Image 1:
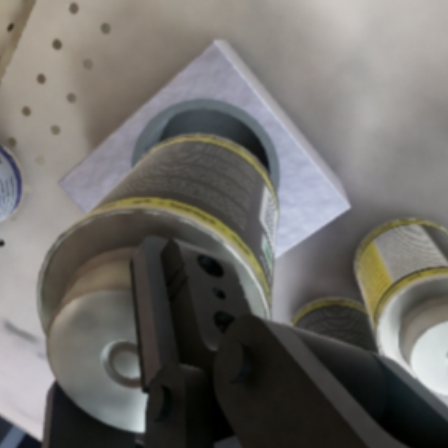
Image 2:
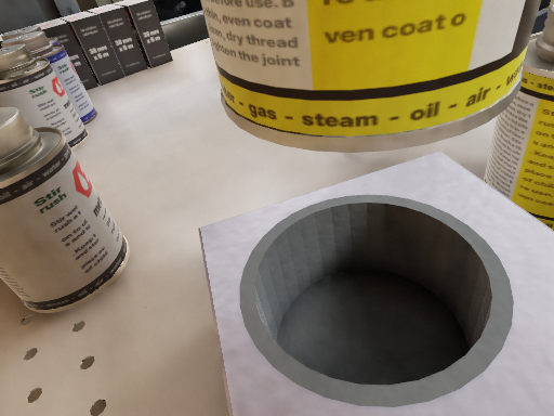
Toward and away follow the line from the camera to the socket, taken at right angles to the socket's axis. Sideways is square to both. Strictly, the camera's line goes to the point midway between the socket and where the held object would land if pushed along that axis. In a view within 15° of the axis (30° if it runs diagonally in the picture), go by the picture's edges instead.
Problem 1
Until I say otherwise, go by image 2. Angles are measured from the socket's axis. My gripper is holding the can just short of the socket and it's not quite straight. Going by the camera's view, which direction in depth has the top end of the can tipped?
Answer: Toward the camera

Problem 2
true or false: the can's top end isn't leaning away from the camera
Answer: true

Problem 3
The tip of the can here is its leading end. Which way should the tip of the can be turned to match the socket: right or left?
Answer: Right

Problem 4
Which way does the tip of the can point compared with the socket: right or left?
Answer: Left

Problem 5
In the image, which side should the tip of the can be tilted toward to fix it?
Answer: Right

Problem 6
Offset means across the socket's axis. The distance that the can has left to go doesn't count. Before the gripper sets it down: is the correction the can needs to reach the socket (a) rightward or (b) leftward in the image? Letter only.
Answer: b

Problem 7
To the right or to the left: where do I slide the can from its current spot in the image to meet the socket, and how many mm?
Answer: To the left, 0.7 mm

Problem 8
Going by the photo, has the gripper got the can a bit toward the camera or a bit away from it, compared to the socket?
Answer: A bit away from the camera, 8.4 mm.

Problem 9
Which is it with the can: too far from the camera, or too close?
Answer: Too far from the camera, 8.4 mm.
